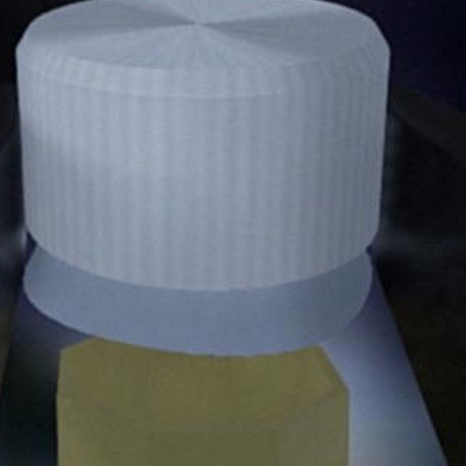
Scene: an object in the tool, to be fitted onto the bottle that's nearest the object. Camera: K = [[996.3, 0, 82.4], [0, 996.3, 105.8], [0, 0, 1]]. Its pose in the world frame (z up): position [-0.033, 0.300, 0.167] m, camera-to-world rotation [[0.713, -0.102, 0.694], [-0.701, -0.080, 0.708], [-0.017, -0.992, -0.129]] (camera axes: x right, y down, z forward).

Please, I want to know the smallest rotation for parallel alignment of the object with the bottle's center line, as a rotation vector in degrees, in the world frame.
[-7, 8, 0]
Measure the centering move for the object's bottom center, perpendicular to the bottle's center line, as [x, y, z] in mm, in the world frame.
[-2.9, -2.3, 0.0]
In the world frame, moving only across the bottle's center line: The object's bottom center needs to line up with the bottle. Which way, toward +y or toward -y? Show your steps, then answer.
Move to the right ≈ 0.0 mm, along [0.63, -0.78, 0.00]
Move further from the camera ≈ -3.6 mm, along [0.78, 0.63, 0.00]
y: 0.0 × -0.78 + -3.6 × 0.63 = -2.3 mm
So: -y
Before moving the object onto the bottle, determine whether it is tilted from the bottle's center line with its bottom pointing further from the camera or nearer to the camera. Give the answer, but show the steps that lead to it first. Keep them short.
If it were straight, the object would be seen about 74° from end-on
It's seen about 63° from end-on
Its top leans 74 - 63 = 11° nearer to the camera, so its bottom points further from the camera
So: Further
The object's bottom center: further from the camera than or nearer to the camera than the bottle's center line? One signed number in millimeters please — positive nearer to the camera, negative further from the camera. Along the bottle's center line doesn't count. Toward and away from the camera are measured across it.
-3.6
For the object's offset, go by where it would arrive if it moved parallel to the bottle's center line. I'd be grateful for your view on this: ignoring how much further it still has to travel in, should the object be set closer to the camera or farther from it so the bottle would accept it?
closer
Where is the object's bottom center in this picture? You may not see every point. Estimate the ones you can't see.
(197, 262)
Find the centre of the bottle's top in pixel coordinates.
(197, 368)
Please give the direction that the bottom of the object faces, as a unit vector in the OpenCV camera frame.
[0.03, 0.95, 0.30]
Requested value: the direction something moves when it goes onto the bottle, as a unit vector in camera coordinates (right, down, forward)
[0.02, 0.99, 0.13]
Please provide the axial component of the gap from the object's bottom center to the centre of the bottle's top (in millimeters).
10.4
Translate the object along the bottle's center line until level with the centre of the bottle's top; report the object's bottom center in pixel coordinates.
(197, 355)
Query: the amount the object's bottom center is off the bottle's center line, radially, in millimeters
3.6
